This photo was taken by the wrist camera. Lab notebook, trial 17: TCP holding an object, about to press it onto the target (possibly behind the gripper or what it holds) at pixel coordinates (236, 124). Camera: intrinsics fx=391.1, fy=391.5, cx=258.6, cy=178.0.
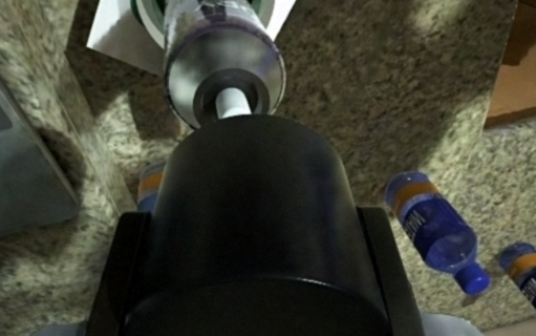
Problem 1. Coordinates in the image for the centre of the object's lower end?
[254, 191]

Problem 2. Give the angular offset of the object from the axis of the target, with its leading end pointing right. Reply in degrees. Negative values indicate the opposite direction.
+10

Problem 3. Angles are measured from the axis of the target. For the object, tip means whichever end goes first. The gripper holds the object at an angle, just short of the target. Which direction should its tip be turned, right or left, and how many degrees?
Left, 10 degrees

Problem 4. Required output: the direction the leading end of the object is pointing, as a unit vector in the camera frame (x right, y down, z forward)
[-0.02, -0.65, 0.76]

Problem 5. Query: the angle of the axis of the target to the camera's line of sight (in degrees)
31 degrees

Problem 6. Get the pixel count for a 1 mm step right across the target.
2.8
